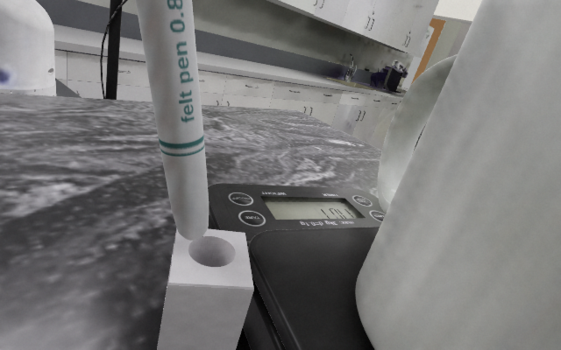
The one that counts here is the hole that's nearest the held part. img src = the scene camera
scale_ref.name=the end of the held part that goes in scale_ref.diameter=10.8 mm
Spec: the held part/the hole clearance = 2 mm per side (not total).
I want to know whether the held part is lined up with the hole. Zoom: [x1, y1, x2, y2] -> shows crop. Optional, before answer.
[110, 120, 300, 310]
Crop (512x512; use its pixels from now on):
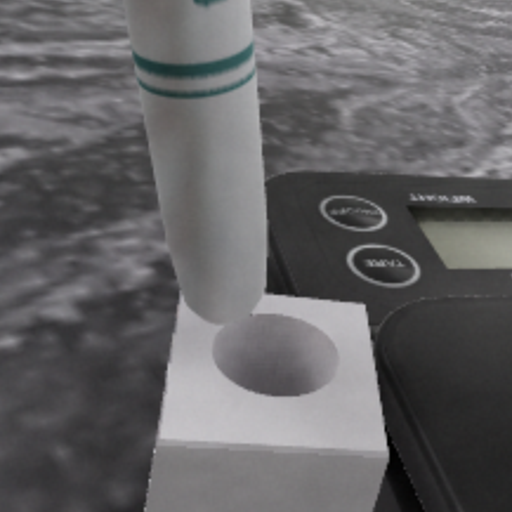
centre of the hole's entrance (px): [277, 352]
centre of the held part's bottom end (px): [227, 310]
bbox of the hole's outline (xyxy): [212, 313, 339, 397]
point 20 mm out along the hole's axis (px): [309, 206]
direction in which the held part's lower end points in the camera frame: [-0.04, 0.86, 0.51]
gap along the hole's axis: 5.3 mm
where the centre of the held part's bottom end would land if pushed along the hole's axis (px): [220, 347]
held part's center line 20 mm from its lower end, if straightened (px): [257, 153]
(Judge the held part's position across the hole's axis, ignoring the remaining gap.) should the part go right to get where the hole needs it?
yes
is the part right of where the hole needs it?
no
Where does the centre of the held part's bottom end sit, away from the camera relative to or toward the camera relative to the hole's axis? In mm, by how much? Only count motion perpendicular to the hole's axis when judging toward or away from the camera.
0.6 mm toward
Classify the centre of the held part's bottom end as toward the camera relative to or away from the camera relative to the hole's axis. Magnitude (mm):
0.6 mm toward
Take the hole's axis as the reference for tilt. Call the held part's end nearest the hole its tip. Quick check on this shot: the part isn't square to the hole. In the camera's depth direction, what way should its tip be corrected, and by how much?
Toward the camera, 6°
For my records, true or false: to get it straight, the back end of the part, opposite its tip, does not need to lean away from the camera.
False
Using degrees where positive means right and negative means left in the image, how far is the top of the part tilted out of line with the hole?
-13°
